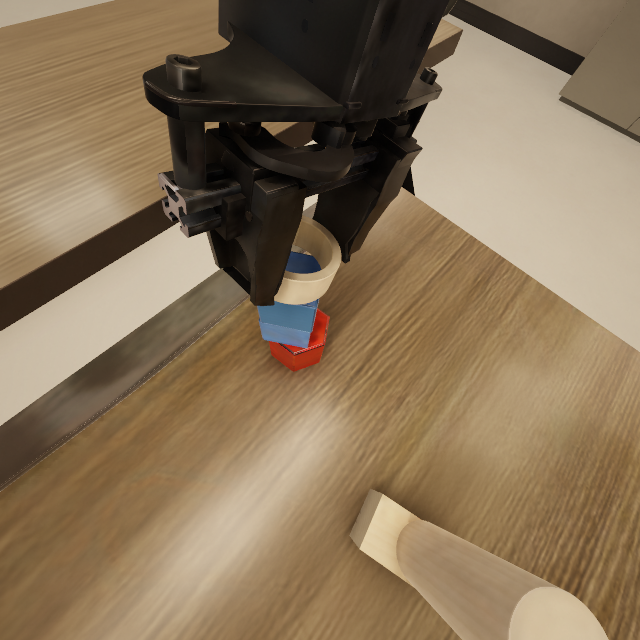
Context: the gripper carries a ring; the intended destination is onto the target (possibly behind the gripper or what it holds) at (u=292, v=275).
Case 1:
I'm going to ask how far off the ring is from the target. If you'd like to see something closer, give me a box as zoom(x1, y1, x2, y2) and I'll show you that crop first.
zoom(220, 200, 360, 340)
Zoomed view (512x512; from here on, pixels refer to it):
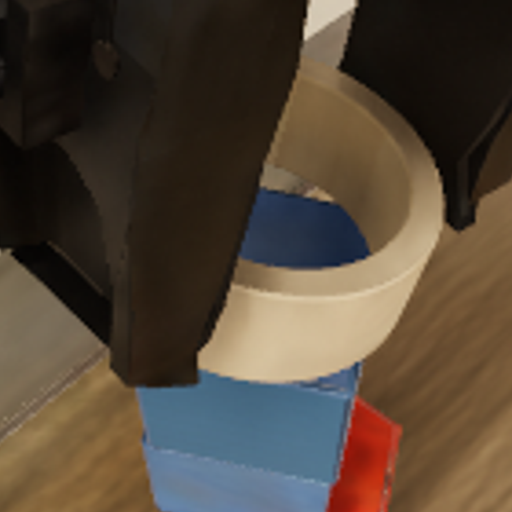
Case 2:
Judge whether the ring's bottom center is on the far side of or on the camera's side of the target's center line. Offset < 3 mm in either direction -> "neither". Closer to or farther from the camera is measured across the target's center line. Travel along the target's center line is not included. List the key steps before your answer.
Bottom at (248, 251), target at (263, 276)
Gap along the axis ≈ 7.6 mm
Pushed straight on, it lands at (248, 284)
Its miss has a component of 8.7 px towards the camera
Scale that way ≈ 6.47 px/mm
Offset = 8.7 / 6.47 = 1.3 mm
Final answer: neither
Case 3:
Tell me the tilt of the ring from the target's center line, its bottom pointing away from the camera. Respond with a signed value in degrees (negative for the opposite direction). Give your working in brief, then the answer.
If it were straight, the ring would be seen about 35° from end-on
It's seen about 45° from end-on
Its top leans 45 - 35 = 10° away from the camera, so its bottom points towards the camera
Final answer: -10
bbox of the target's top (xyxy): [119, 165, 394, 398]
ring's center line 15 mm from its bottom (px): (275, 160)
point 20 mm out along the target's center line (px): (265, 178)
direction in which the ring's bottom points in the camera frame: [-0.29, 0.54, 0.79]
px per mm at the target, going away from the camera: 6.4
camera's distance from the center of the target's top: 14.0 cm
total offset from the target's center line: 2.4 mm
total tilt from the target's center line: 15°
